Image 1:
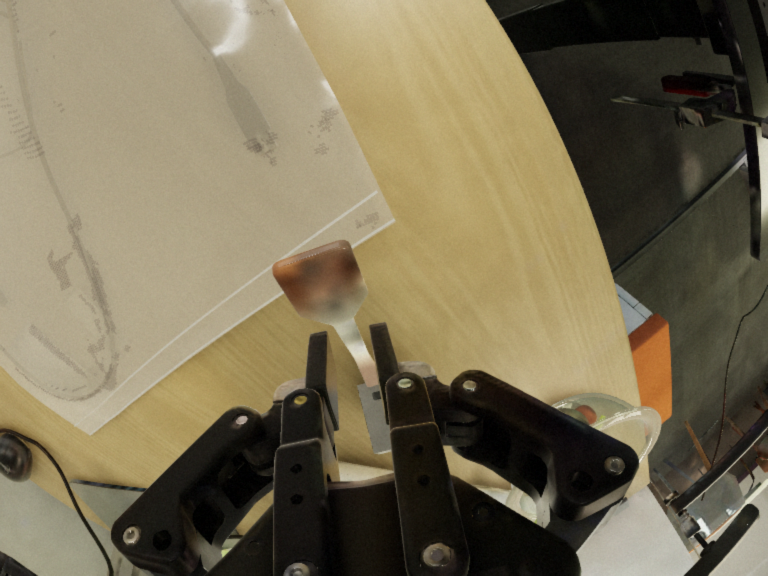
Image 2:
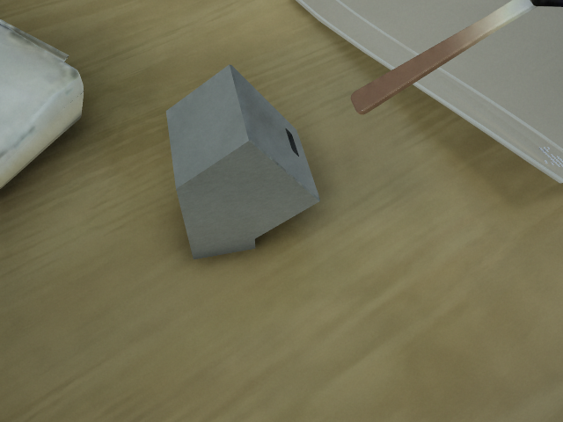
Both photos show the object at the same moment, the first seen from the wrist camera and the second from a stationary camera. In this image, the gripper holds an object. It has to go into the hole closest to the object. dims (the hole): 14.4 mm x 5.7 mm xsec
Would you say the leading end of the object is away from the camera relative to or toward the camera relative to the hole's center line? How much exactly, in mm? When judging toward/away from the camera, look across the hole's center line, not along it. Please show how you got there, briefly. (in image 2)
Leading end at (353, 106), hole at (292, 142)
Gap along the axis ≈ 29.7 mm
Pushed straight in, it lands at (294, 144)
Its miss has a component of 0.9 px away from the camera
Scale that way ≈ 0.59 px/mm
Offset = 0.9 / 0.59 = 1.5 mm
Final answer: away, 1.5 mm
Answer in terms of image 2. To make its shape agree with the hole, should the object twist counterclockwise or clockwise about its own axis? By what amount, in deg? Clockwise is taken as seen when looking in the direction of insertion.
clockwise, 4°
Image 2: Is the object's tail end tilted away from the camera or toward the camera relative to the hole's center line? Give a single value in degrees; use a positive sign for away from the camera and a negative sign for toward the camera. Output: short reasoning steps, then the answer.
If it were straight, the object would be seen about 83° from end-on
It's seen about 83° from end-on
Its tail end leans 83 - 83 = 0°
Final answer: 0
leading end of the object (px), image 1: (376, 382)
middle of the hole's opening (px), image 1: (382, 394)
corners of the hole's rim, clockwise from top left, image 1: (371, 392), (391, 387), (394, 395), (373, 400)
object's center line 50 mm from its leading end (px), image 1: (363, 360)
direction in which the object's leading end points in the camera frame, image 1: [0.10, 0.45, 0.89]
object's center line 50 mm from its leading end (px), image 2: (469, 36)
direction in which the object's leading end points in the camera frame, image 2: [-0.83, 0.46, 0.33]
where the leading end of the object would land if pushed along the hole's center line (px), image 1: (381, 391)
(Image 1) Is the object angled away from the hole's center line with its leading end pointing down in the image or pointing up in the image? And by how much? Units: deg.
down, 1°
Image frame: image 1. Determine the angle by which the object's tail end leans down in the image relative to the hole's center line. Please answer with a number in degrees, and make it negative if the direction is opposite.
-1
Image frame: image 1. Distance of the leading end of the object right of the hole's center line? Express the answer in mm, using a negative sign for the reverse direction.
-0.7
